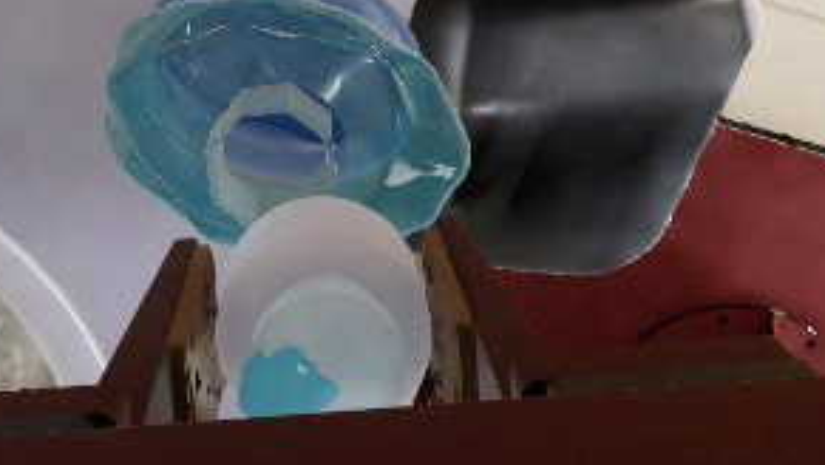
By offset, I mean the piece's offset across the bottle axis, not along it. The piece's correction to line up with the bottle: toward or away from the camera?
Toward
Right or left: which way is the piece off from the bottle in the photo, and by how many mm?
Right, 9.5 mm
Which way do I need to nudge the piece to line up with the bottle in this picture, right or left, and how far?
Left, 9.5 mm
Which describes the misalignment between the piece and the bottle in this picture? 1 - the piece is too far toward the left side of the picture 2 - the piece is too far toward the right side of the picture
2
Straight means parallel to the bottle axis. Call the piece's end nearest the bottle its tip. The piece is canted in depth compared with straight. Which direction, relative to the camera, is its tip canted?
Away from the camera
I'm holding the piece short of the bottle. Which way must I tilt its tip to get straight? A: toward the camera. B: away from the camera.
A
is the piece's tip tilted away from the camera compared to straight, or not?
yes
